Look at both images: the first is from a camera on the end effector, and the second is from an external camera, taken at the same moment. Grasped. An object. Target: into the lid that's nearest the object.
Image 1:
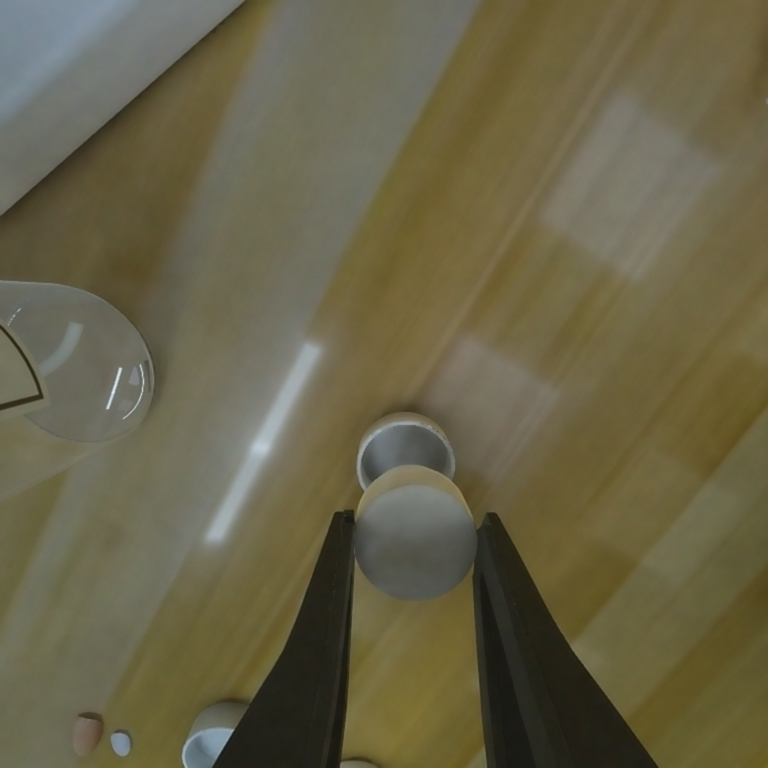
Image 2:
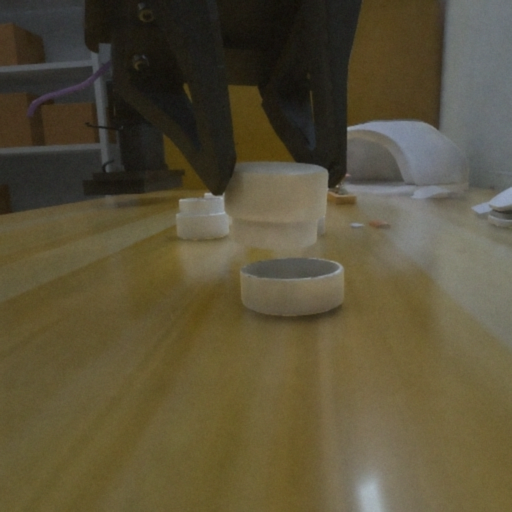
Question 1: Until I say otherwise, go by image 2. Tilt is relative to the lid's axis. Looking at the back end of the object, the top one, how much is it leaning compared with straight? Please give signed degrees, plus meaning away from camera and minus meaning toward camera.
-6°
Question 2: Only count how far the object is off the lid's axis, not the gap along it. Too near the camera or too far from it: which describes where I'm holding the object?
Too far from it.
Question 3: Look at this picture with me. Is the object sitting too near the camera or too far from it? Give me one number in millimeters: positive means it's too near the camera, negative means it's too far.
-8.4 mm
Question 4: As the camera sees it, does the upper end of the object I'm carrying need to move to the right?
No
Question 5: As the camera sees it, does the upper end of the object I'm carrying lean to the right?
Yes
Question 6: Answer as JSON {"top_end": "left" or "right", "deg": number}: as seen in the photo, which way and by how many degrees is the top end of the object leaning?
{"top_end": "right", "deg": 4}
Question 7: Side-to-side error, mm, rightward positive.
-5.5 mm
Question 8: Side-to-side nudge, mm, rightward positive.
5.5 mm
